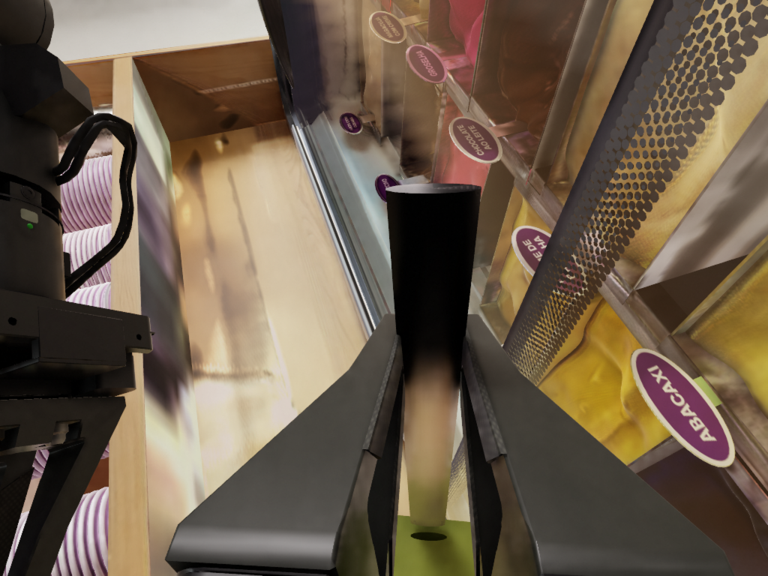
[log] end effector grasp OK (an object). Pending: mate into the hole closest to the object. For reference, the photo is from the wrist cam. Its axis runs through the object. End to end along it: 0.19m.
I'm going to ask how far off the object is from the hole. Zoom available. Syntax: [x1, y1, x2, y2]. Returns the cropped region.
[370, 450, 490, 570]
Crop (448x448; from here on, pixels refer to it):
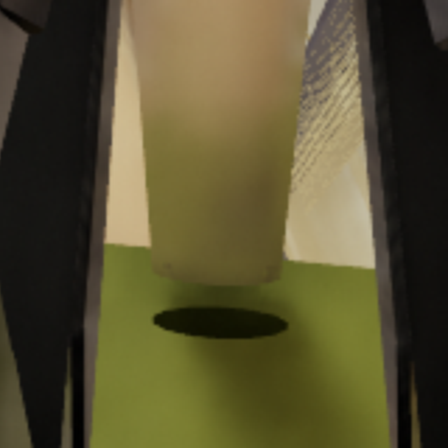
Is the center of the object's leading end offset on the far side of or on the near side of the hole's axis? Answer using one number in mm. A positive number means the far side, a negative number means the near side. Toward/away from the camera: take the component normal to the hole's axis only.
4.5
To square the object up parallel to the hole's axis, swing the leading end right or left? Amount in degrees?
0°
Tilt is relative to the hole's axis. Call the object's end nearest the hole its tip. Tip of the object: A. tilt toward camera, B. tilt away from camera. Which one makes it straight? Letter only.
A
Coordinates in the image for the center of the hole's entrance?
[219, 322]
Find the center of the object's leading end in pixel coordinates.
[216, 272]
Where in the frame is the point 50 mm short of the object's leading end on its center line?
[218, 130]
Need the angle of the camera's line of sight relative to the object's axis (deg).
16°
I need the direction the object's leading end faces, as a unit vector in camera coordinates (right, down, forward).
[0.07, 0.68, 0.73]
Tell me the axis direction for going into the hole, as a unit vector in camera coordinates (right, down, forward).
[0.06, 0.74, 0.67]
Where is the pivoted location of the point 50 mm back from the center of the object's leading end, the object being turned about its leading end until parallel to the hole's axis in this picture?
[217, 90]
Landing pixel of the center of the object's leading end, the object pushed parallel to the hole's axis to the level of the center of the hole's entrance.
[216, 284]
